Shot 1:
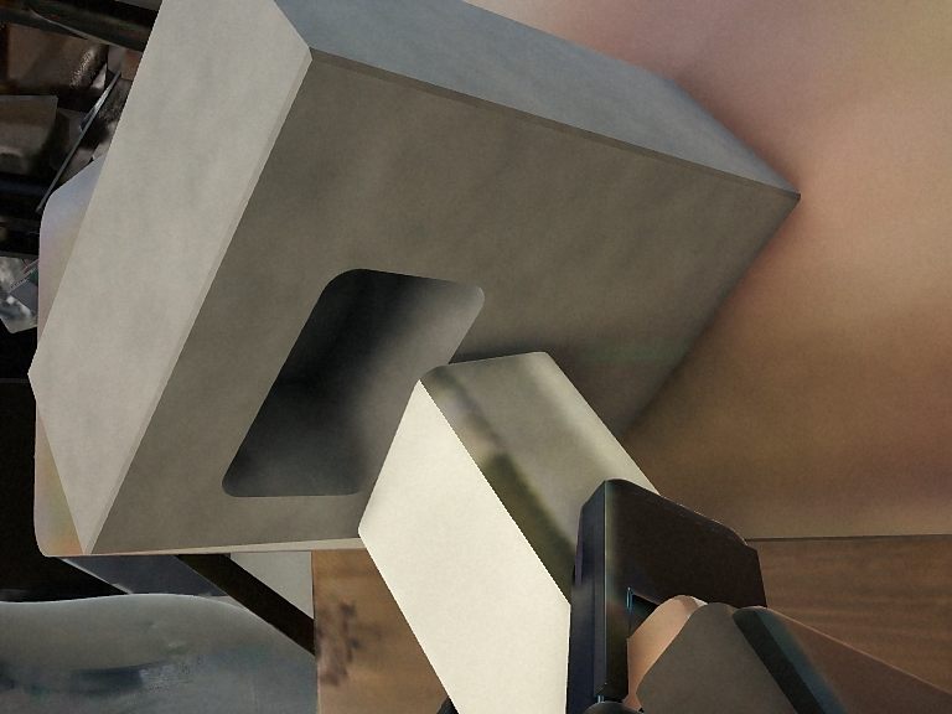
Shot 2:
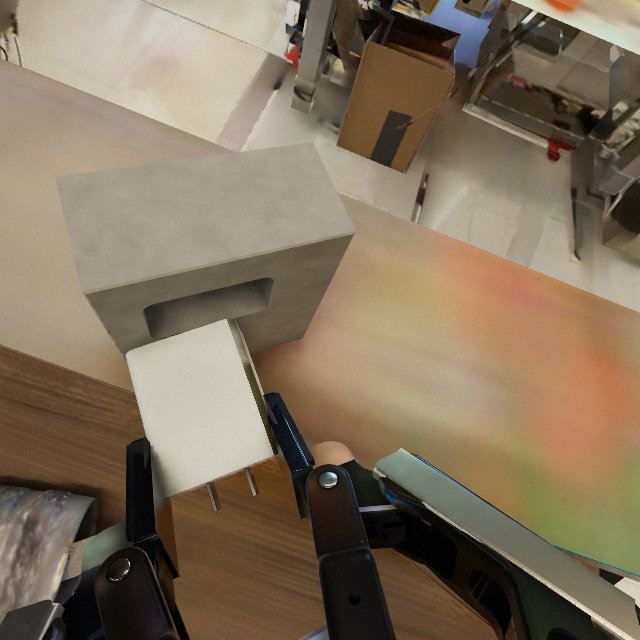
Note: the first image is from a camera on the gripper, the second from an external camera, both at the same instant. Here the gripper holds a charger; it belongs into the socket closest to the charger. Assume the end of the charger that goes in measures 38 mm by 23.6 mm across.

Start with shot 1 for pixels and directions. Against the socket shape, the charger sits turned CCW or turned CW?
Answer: CCW

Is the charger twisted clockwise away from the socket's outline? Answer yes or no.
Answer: No

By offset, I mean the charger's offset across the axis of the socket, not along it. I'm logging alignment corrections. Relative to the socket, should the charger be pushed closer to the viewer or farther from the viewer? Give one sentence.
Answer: It should be pushed closer to the viewer.

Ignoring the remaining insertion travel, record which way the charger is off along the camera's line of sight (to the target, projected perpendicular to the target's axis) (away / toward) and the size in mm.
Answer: Away, 22.6 mm

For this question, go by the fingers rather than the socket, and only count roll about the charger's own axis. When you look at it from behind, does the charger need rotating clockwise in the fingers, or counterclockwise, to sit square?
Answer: clockwise

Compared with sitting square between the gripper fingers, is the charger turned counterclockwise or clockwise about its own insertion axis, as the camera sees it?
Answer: Counterclockwise

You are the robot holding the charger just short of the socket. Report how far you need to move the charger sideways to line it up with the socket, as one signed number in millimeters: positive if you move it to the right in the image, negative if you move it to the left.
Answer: -7.9 mm

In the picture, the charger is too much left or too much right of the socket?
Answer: Too much right

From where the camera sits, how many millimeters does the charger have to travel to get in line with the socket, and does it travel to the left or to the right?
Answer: 7.9 mm, to the left
